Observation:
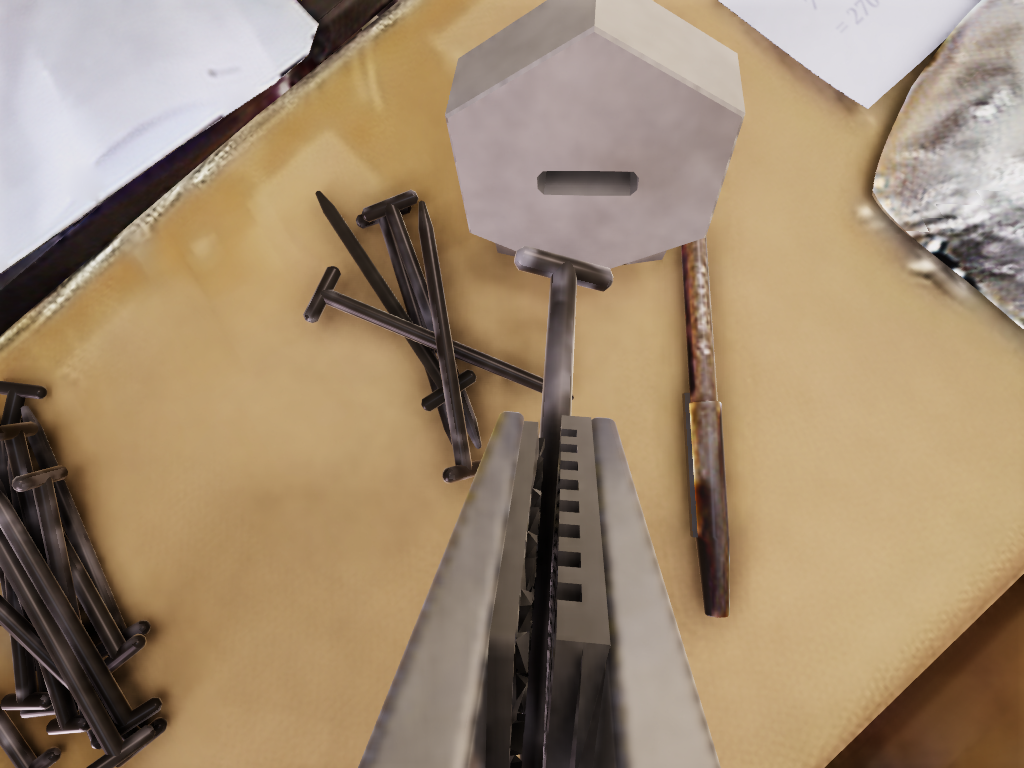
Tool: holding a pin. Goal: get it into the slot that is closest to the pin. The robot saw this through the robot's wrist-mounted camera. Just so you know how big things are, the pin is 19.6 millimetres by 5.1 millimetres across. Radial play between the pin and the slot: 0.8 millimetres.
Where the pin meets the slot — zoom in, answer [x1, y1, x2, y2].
[270, 110, 800, 640]
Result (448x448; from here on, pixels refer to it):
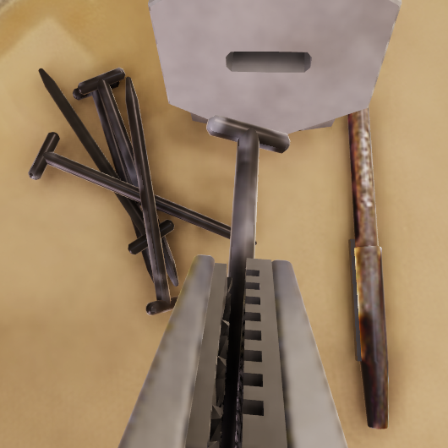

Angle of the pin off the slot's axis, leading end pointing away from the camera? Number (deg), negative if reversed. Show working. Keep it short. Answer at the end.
If it were straight, the pin would be seen about 50° from end-on
It's seen about 50° from end-on
Its rear end leans 50 - 50 = 0°
=> 0

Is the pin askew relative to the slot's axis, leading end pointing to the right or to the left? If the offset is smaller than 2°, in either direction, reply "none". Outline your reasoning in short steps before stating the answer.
Leading end at (249, 126)
50 mm back along its center line: (237, 340)
If it were straight, that would be at (233, 340)
The difference has a component of 3.9 px to the right
At about 5.5 px/mm, that's 3.9 / 5.5 = 0.7 mm
Its rear end leans asin(0.7 / 50) = 1° that way, so its leading end points to the left
=> none

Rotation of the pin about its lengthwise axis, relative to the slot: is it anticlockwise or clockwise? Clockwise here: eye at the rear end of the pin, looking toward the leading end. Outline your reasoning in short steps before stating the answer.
Across its leading end, its midline runs from (208, 115) to (288, 136)
Matched to the slot, that would run from (207, 125) to (292, 127)
So it's rolled about 21° clockwise
=> clockwise

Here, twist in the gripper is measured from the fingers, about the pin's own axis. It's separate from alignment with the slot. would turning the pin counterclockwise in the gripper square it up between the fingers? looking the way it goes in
yes

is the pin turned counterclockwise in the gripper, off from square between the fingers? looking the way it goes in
no

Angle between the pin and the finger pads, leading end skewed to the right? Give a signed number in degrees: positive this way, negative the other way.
0

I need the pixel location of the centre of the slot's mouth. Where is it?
(268, 62)

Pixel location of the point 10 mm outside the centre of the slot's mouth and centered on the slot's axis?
(266, 92)

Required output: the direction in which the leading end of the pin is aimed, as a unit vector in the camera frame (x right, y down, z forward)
[0.09, -0.88, 0.46]

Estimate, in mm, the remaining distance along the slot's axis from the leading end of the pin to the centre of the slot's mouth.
20.8 mm

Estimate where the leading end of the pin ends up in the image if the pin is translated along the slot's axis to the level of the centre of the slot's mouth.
(253, 61)

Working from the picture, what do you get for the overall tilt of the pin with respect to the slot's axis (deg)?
1
